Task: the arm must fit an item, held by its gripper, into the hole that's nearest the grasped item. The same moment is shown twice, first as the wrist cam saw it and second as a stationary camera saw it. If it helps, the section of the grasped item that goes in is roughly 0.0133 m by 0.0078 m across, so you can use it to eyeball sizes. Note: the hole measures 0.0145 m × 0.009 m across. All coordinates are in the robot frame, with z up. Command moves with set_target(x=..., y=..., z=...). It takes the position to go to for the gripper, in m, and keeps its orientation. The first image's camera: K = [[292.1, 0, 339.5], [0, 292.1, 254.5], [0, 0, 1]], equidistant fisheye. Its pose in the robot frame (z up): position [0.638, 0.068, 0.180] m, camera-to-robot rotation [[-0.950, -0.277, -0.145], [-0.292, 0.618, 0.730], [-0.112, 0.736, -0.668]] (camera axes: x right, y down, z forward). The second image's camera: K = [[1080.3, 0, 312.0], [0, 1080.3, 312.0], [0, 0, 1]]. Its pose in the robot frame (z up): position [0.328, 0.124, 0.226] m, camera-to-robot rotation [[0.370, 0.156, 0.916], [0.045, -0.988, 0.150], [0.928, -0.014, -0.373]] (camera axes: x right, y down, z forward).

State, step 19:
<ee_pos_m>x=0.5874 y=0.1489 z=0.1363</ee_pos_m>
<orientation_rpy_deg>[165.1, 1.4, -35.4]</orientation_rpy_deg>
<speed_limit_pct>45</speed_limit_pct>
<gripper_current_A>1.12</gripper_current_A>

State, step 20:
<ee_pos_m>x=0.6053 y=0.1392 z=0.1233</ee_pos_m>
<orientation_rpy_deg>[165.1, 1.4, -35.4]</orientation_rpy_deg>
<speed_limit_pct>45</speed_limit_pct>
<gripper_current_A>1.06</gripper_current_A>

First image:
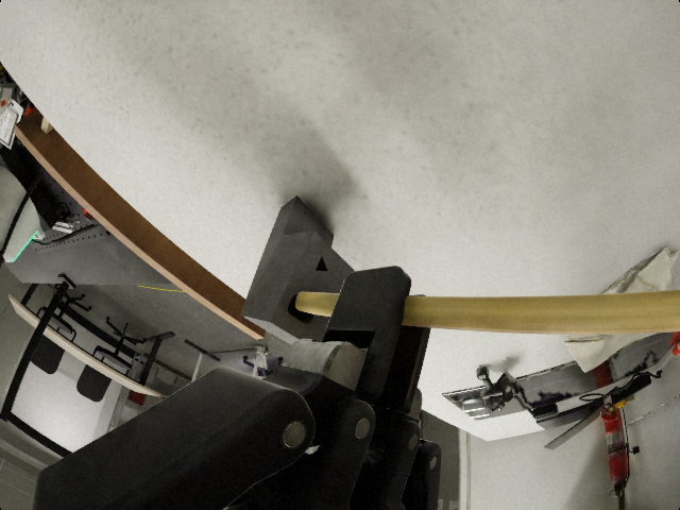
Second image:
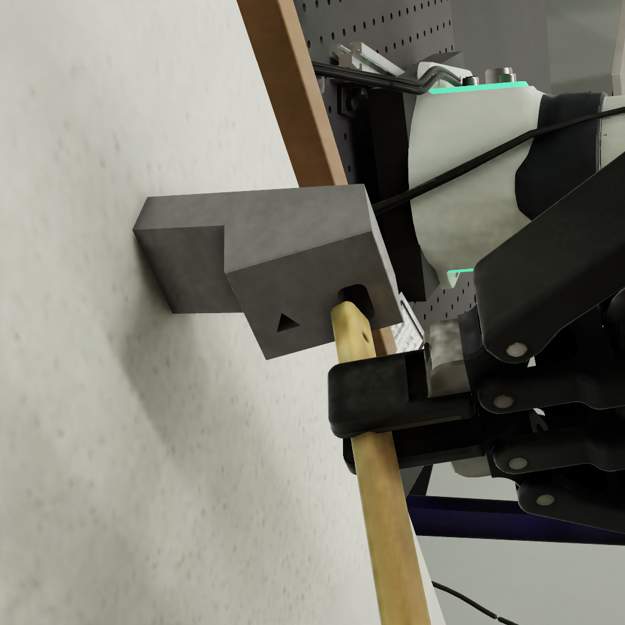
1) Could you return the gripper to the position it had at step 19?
set_target(x=0.5874, y=0.1489, z=0.1363)
